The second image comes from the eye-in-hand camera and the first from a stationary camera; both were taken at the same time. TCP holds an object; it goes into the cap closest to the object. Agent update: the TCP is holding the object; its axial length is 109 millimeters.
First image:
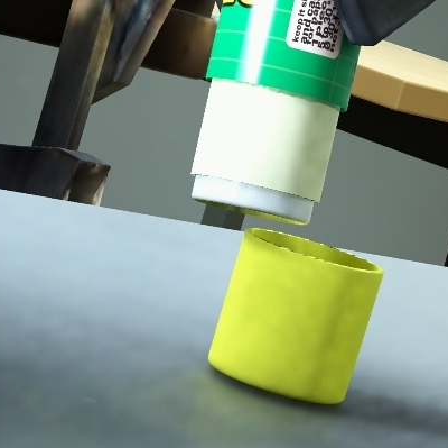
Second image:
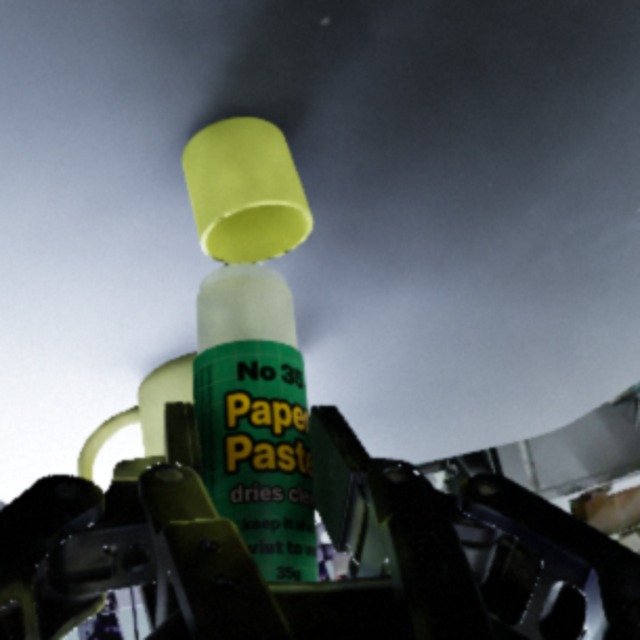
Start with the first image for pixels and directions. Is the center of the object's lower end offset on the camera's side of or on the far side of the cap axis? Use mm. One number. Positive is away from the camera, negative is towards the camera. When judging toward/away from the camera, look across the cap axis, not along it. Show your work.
The first image: leading end at (249, 212), cap at (315, 250)
The second image: leading end at (243, 285), cap at (257, 235)
Let g be the gap along the axis, d the offset away from the first image's camera, and s the offset to the right in the first image
s ≈ -15.2 mm
In the first image it looks 3.4 mm out along the axis: 0.99 g + 0.11 d = 3.4
In the second image it looks 12.9 mm out along the axis: 0.86 g - 0.44 d - 0.25 s = 12.9
Solving: g = 4.7 mm, d = -11.5 mm
So: -11.5
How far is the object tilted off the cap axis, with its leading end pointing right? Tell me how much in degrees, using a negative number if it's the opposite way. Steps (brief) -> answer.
Leading end at (249, 212)
30 mm back along its center line: (281, 69)
If it were straight, that would be at (292, 71)
The difference has a component of 10.9 px left
At about 4.89 px/mm, that's 10.9 / 4.89 = 2.2 mm
Its rear end leans asin(2.2 / 30) = 4° that way, so its leading end points right
So: 4
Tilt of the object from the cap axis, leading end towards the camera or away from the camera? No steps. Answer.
towards
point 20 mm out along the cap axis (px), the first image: (343, 158)
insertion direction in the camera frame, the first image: [-0.29, 0.95, 0.11]
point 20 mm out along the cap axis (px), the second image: (275, 301)
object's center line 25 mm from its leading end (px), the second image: (248, 365)
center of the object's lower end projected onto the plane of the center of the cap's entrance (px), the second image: (239, 271)
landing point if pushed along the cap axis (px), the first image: (243, 234)
